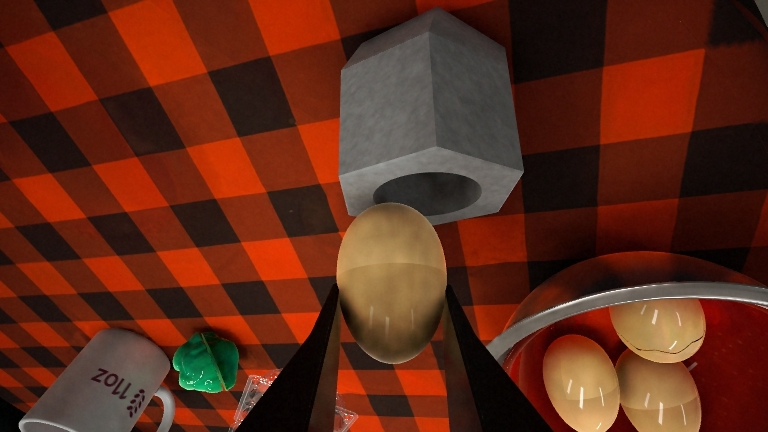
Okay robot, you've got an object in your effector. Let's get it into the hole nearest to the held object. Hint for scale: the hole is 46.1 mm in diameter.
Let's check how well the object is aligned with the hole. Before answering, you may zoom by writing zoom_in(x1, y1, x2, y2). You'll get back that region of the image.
zoom_in(280, 90, 610, 420)
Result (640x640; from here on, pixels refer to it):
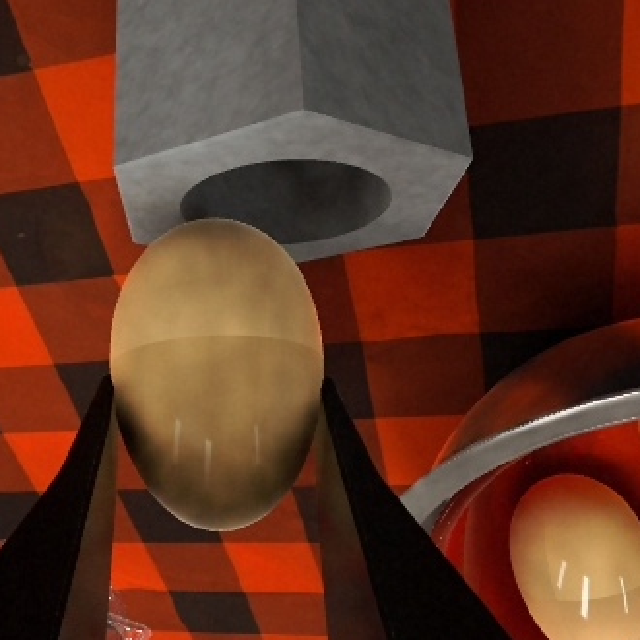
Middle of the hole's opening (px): (284, 207)
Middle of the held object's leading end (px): (211, 224)
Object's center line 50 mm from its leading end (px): (219, 452)
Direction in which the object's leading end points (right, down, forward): [-0.03, -0.94, 0.35]
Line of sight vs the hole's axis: 67°
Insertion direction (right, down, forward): [-0.02, -0.93, 0.36]
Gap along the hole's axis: 2 mm
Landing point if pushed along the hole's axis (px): (211, 217)
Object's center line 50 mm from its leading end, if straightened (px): (217, 451)

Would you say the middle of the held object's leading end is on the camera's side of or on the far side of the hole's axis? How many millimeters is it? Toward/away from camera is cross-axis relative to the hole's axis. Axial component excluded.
Far side, 4 mm

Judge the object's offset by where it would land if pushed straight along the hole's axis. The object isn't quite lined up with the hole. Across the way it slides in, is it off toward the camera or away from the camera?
away

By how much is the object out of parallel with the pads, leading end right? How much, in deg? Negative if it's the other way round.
-2

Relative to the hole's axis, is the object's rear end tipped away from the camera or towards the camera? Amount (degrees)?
Away, 1°
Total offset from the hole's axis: 17 mm
